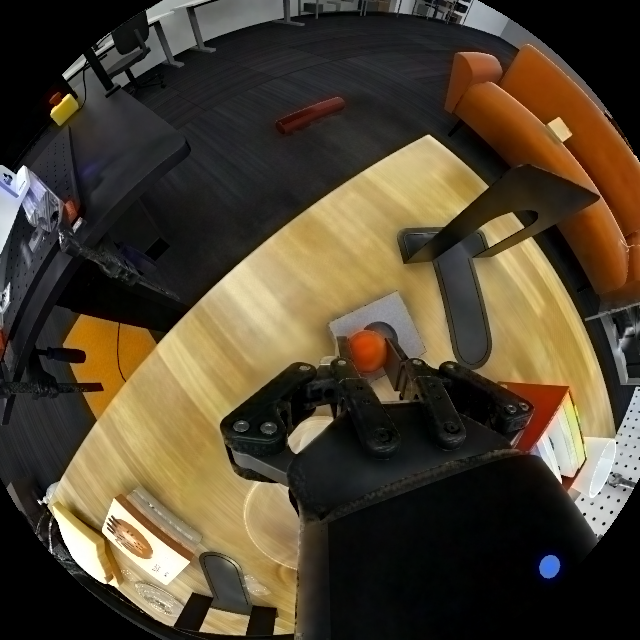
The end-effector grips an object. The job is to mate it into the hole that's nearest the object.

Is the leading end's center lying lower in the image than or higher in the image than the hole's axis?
Lower
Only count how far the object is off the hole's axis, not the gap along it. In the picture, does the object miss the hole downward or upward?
It misses downward in the picture.
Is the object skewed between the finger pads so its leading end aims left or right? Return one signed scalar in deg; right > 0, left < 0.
-2.0
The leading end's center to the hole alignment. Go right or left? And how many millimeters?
Right, 15.7 mm
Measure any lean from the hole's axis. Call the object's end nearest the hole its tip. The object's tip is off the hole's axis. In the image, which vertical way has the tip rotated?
Up
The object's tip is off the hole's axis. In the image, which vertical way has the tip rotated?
Up
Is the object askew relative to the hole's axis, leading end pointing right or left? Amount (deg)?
Left, 0.8°
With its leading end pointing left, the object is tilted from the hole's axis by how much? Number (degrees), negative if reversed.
+0.8
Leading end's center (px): (363, 351)
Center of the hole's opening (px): (379, 341)
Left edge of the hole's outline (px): (360, 341)
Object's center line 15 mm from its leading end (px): (369, 353)
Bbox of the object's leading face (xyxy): [343, 330, 383, 371]
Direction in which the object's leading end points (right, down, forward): [-0.05, 0.03, 1.00]
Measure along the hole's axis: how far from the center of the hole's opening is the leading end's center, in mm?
Can't tell exactly from this far: probably 9 to 29 mm. A closer look would help.
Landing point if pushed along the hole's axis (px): (360, 351)
